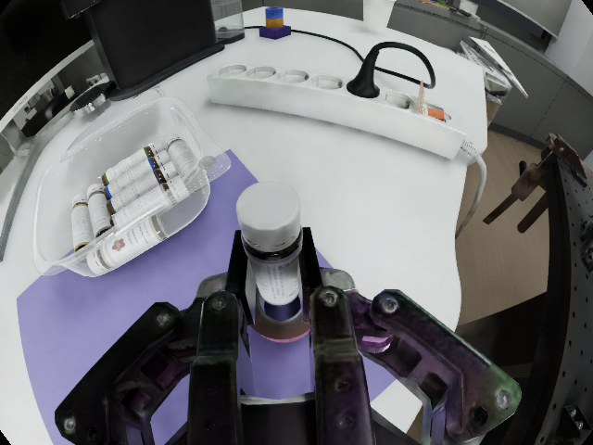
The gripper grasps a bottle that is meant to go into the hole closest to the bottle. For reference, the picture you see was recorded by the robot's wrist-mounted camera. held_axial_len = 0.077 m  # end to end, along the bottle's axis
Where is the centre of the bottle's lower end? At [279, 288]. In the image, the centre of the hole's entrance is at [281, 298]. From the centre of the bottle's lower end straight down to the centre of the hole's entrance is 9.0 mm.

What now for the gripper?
Swing the bottle's tail end 5° down in the image, pivoting on its bottom. Shift the bottle 4.3 mm down in the image. Then slide it straight in.

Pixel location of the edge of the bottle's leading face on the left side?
[259, 287]

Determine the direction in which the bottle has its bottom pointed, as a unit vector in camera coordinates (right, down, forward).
[-0.01, 0.58, 0.81]

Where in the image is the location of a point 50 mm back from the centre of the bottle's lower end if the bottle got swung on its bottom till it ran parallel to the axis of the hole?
[272, 254]

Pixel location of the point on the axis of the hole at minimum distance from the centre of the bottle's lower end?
[280, 295]

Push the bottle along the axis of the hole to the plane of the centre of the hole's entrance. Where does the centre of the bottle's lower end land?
[280, 292]

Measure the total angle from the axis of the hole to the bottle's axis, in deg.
5°
